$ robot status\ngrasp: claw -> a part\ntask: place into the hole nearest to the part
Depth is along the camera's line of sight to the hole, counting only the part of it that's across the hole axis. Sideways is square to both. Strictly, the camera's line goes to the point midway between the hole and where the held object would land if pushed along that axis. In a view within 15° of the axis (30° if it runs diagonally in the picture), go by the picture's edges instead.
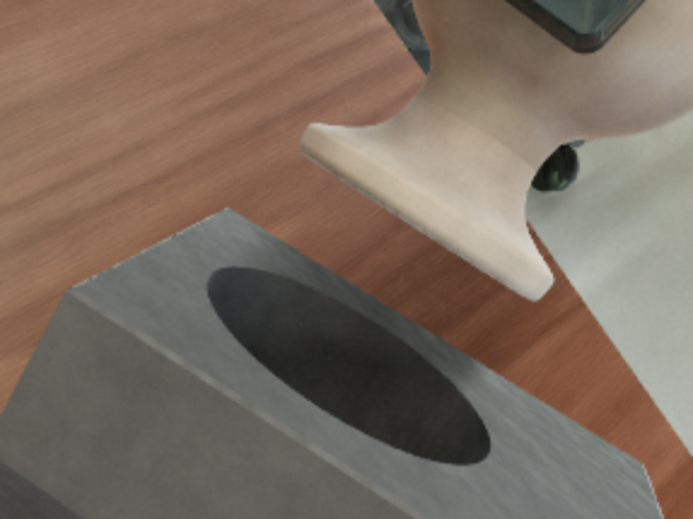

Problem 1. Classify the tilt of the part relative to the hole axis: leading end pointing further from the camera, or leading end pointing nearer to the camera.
Nearer

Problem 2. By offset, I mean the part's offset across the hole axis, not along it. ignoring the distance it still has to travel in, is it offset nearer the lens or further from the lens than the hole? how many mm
further from the lens, 13 mm

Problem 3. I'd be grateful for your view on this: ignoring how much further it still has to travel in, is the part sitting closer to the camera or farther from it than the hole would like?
farther

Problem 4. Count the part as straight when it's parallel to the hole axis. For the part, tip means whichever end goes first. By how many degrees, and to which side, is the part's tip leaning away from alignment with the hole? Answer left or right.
2 degrees, left

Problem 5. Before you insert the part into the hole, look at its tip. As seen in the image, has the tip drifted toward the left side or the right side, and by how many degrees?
The left side, 2 degrees

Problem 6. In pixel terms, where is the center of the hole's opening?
(348, 356)

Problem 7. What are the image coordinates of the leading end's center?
(412, 225)

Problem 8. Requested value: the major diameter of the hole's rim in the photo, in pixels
329 px

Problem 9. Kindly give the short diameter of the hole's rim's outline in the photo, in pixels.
102 px

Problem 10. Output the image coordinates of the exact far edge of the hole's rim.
(371, 319)

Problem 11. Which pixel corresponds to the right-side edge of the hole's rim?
(491, 447)

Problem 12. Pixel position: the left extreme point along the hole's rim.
(214, 270)

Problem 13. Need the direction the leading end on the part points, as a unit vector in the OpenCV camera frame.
[-0.54, 0.83, 0.14]

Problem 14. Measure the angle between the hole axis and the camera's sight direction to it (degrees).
72°

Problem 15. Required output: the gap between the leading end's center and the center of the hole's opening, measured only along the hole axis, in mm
18 mm

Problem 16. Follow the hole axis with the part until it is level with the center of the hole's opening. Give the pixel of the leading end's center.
(349, 324)

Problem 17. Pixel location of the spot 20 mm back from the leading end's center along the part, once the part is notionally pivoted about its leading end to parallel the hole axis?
(489, 104)
